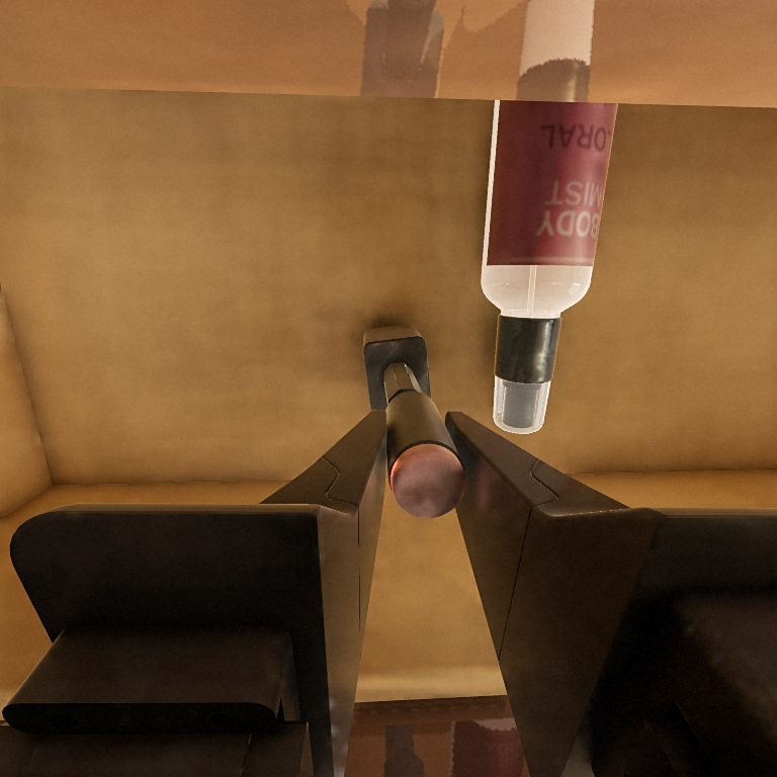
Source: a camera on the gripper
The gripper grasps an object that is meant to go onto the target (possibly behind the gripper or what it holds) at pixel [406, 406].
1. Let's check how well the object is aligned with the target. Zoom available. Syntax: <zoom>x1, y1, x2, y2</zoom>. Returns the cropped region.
<zoom>350, 360, 500, 510</zoom>
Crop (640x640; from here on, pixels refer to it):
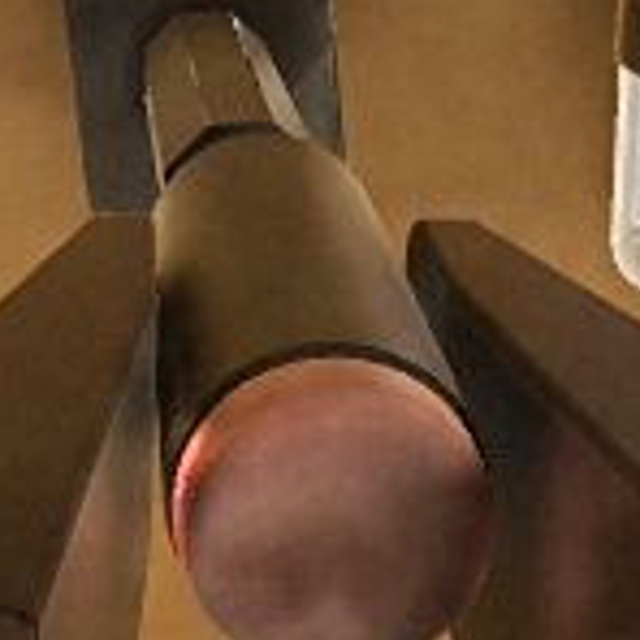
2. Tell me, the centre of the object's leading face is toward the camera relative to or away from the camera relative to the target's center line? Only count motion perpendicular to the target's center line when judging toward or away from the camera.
away
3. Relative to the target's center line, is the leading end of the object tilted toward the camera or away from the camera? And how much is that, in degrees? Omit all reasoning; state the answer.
away, 3.4°
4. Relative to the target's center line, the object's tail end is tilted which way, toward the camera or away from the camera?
toward
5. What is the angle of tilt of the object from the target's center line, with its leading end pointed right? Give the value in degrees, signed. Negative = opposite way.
0.9
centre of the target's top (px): (243, 197)
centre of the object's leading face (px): (262, 244)
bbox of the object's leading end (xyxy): [147, 133, 377, 353]
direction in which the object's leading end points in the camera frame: [-0.02, -0.22, 0.97]
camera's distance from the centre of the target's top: 12.9 cm
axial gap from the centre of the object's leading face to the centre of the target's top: 0.48 cm
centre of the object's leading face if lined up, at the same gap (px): (249, 218)
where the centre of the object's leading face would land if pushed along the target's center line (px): (255, 223)
